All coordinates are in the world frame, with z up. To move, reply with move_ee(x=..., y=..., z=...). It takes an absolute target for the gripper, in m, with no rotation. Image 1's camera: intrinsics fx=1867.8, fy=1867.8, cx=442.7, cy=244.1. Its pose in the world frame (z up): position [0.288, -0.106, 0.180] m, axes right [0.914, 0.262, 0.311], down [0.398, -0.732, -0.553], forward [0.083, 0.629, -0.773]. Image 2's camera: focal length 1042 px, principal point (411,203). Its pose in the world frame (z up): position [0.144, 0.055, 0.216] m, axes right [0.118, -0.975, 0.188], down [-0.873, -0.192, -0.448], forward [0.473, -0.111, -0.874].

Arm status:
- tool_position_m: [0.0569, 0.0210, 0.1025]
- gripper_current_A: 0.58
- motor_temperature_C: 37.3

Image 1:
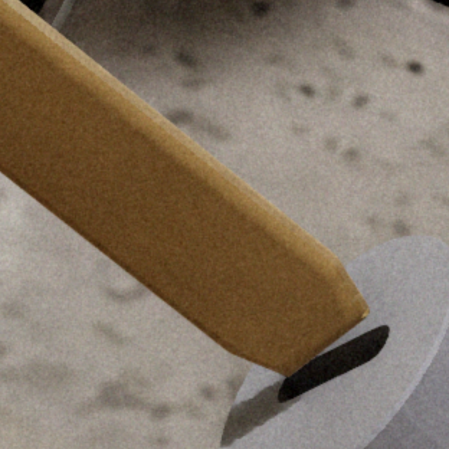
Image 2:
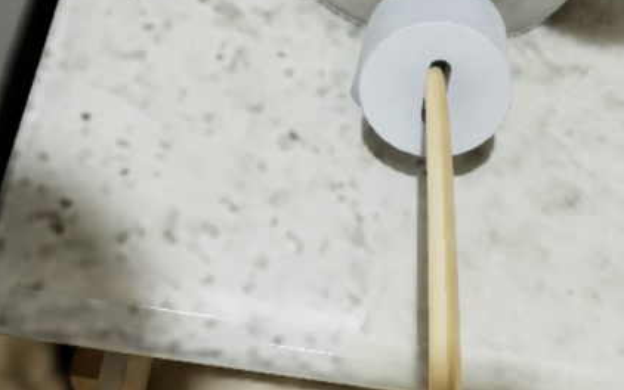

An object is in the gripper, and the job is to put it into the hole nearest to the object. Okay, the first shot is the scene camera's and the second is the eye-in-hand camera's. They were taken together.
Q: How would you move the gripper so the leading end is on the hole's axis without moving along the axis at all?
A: move_ee(x=0.0557, y=0.0209, z=0.1002)
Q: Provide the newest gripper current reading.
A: 0.58 A
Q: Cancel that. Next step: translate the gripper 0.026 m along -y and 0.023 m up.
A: move_ee(x=0.0569, y=-0.0050, z=0.1255)
